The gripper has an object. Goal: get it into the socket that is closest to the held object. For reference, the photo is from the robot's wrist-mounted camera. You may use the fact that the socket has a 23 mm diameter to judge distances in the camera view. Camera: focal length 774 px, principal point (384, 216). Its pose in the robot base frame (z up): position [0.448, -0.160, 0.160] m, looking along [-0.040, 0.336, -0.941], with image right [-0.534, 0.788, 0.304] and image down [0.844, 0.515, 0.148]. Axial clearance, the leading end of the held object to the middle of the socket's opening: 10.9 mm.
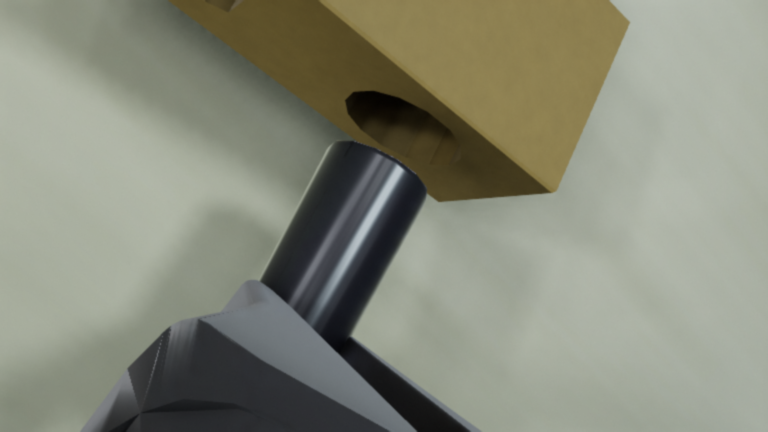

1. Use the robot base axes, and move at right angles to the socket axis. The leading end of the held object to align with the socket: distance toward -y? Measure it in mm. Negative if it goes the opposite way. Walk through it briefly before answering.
Move to the right ≈ 0.4 mm, along [-0.09, 0.95, 0.31]
Move away from the viewer ≈ 5.8 mm, along [0.25, 0.32, -0.91]
y: 0.4 × 0.95 + 5.8 × 0.32 = 2.2 mm
Answer: -2.2

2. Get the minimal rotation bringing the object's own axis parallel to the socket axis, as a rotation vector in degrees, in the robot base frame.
[0, -1, 1]

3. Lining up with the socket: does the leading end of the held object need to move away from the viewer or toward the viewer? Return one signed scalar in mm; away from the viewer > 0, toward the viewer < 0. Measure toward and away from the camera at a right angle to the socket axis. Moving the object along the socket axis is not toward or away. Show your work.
Leading end at (379, 170), socket at (402, 129)
Gap along the axis ≈ 10.9 mm
Pushed straight in, it lands at (407, 116)
Its miss has a component of 13.6 px toward the viewer
Scale that way ≈ 2.33 px/mm
Offset = 13.6 / 2.33 = 5.8 mm
Answer: 5.8

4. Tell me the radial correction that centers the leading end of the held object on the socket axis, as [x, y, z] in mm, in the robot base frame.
[1.4, 2.2, -5.2]

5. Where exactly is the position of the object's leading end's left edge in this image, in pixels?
(329, 144)

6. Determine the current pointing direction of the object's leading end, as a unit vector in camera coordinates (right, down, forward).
[0.45, -0.85, 0.28]

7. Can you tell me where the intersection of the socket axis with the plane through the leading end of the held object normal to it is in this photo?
(375, 181)
